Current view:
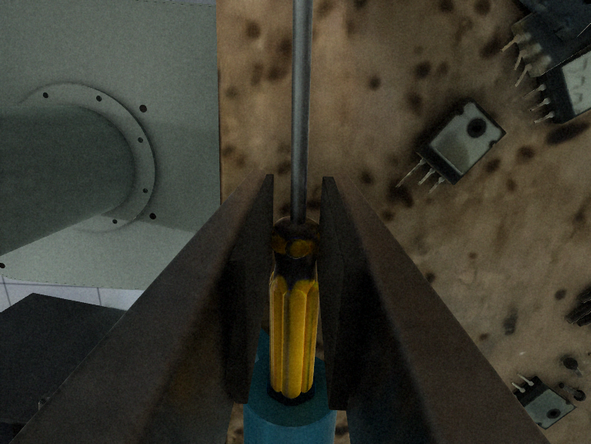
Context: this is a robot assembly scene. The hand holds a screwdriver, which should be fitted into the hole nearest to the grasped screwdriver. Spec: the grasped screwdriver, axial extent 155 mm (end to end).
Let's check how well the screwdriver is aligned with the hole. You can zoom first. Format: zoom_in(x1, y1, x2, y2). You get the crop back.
zoom_in(190, 214, 420, 444)
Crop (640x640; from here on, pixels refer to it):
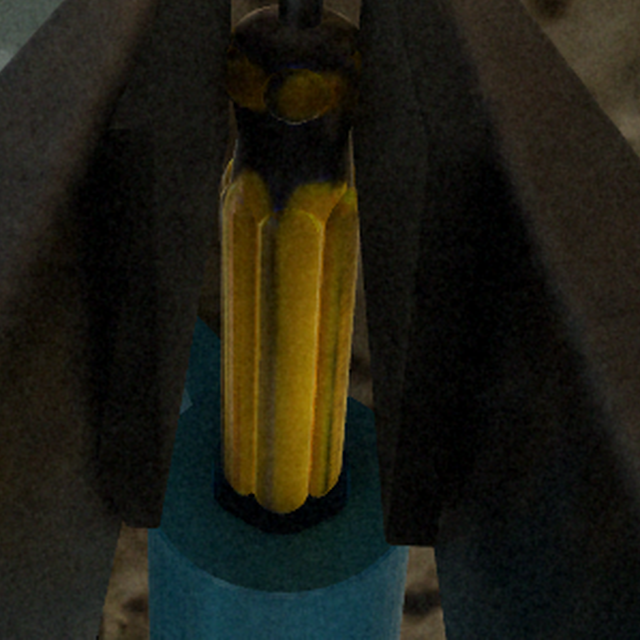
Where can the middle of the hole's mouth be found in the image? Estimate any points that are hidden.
[281, 470]
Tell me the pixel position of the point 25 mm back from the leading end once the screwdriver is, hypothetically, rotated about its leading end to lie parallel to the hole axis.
[288, 313]
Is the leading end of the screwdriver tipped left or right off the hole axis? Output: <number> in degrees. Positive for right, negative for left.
1
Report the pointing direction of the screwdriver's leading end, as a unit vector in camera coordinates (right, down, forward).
[-0.03, 0.90, 0.43]
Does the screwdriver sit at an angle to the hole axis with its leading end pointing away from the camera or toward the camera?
Away
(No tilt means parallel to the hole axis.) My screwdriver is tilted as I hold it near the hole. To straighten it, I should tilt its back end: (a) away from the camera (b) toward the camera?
a
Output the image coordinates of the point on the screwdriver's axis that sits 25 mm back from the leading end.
[285, 329]
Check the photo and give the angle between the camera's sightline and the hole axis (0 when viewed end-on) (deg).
44°
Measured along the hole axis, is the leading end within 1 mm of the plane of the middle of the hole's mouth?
Yes
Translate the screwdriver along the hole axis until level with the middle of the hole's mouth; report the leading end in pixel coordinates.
[281, 469]
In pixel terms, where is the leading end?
[281, 464]
